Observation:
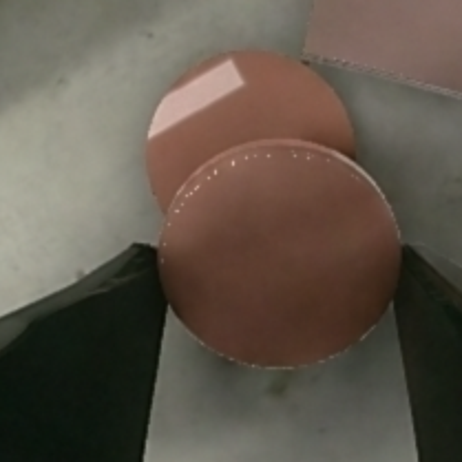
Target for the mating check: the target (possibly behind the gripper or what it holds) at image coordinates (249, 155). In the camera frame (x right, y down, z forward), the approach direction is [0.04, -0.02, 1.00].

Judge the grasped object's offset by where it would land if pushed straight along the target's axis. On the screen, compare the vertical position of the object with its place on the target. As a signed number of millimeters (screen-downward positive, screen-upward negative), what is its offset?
+23.4 mm

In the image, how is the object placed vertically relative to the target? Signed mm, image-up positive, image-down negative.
-23.4 mm

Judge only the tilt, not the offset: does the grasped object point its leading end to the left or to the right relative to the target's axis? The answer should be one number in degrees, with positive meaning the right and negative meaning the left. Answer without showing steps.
-1

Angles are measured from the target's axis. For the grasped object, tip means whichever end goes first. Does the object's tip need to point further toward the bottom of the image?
Yes

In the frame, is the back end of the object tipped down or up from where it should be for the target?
down

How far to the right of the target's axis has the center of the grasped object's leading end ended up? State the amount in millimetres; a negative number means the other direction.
7.9

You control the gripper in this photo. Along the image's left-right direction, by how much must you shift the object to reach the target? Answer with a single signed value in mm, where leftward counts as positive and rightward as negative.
+7.9 mm

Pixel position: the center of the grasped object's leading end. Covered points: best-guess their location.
(279, 254)

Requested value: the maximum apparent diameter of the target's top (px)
213 px

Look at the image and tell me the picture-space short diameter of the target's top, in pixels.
209 px

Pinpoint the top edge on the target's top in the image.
(249, 48)

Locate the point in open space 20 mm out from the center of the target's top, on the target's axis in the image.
(245, 156)

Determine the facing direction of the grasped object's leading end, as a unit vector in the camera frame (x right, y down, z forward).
[0.02, -0.25, 0.97]

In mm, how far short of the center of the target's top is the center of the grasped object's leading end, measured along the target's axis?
Can't tell exactly when looking along the axis: probably 13 to 30 mm. A side view would settle it.

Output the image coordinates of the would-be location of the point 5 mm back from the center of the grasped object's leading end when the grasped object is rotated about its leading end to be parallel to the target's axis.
(279, 257)
